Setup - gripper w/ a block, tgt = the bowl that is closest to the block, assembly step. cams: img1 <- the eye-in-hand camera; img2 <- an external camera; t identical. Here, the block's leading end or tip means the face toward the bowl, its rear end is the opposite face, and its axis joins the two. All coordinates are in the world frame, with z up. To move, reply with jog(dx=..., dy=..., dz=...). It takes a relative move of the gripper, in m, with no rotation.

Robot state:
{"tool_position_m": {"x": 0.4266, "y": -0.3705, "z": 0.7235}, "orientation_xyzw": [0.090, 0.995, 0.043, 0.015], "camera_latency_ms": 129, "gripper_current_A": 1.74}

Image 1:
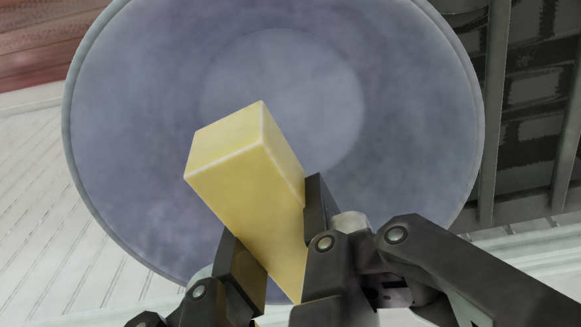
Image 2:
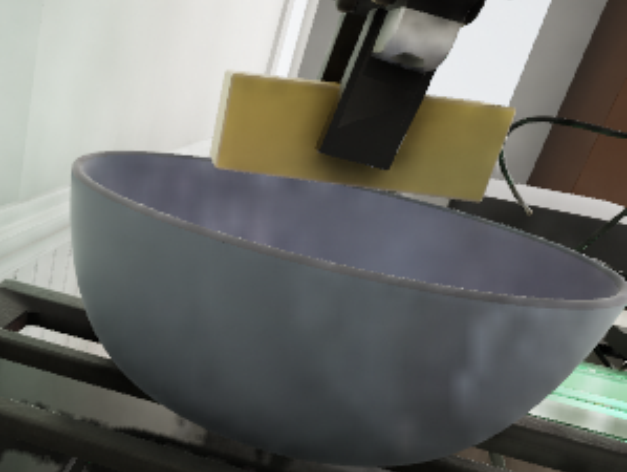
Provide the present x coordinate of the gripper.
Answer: 0.4266
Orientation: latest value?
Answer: [0.090, 0.995, 0.043, 0.015]
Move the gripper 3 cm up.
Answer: jog(dx=0.0000, dy=0.0000, dz=0.0300)
